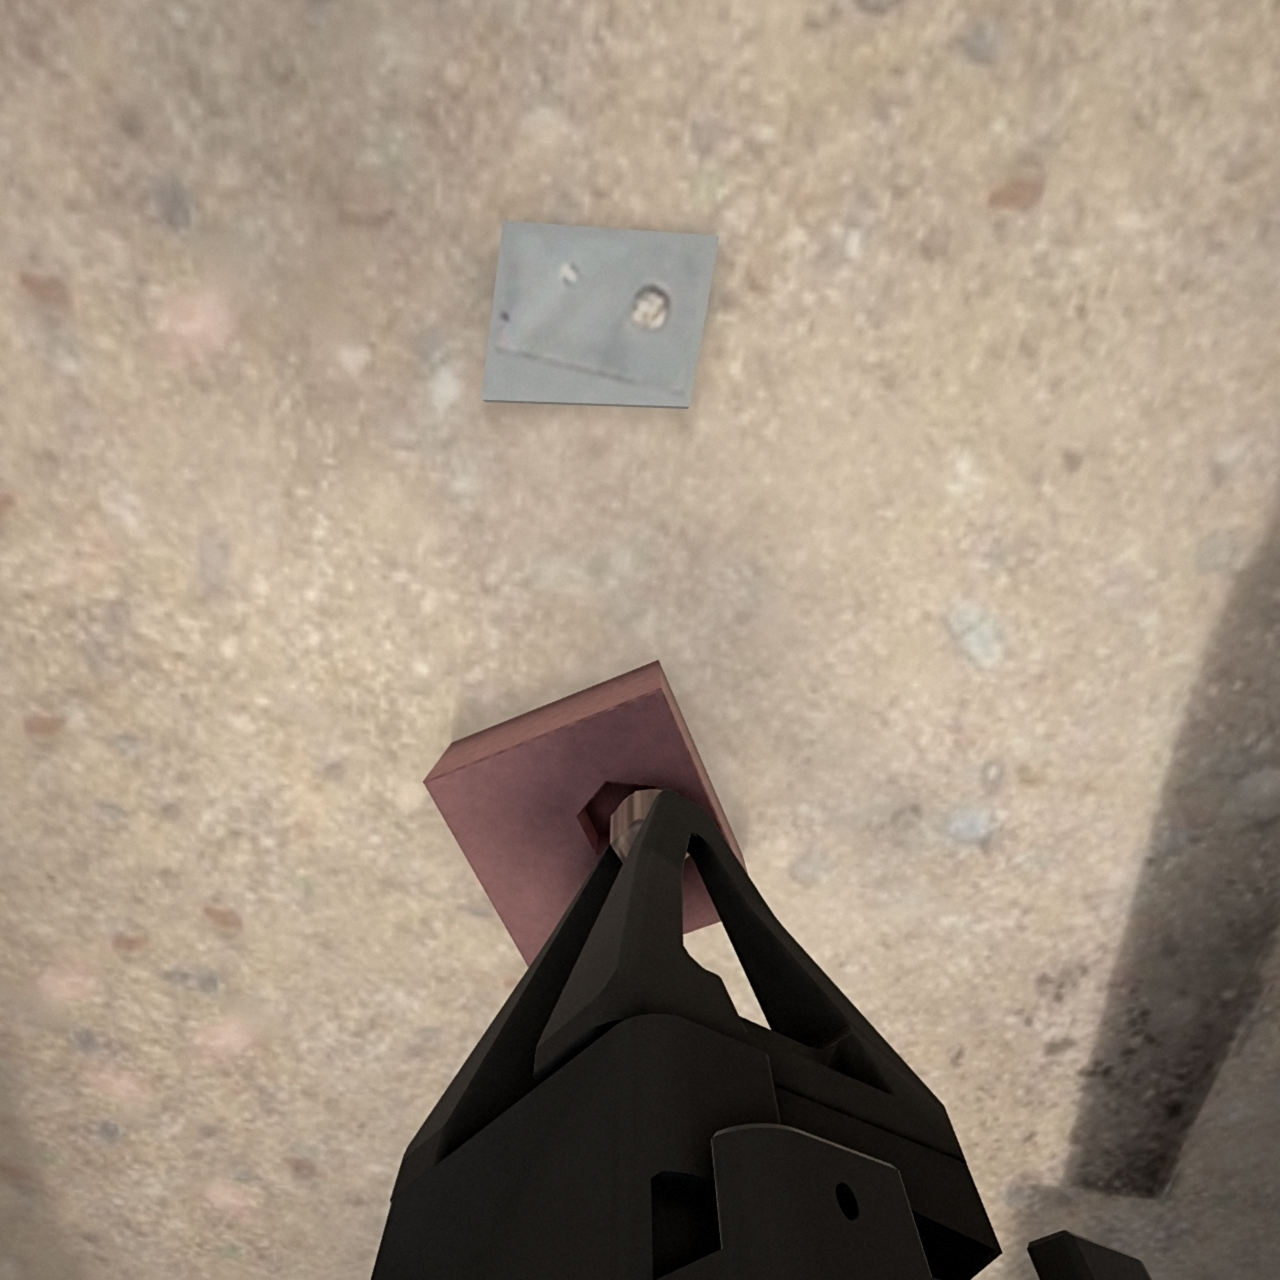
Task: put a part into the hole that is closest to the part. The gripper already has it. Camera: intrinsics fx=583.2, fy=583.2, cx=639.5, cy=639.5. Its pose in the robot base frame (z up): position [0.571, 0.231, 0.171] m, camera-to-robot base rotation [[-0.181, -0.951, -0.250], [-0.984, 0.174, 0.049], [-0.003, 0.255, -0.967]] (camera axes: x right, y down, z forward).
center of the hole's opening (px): [624, 820]
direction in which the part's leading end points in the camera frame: [-0.03, -0.50, 0.87]
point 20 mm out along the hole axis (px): [622, 865]
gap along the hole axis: 3.7 mm
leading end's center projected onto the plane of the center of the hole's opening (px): [651, 807]
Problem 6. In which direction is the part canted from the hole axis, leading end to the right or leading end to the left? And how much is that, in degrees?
2 deg left
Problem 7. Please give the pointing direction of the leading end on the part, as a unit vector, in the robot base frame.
[0.26, -0.01, -0.96]
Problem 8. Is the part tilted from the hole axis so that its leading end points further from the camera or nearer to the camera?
nearer
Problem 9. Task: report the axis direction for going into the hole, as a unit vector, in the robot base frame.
[0.00, 0.00, -1.00]
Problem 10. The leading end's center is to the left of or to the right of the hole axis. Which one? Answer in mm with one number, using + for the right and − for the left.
7.3
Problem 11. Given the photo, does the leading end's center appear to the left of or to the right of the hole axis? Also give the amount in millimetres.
7.3 mm right
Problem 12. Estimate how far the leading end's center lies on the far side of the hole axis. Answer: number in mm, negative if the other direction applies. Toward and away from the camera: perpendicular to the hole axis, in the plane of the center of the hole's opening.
-4.5
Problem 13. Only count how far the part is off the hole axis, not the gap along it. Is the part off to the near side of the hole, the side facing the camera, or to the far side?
near
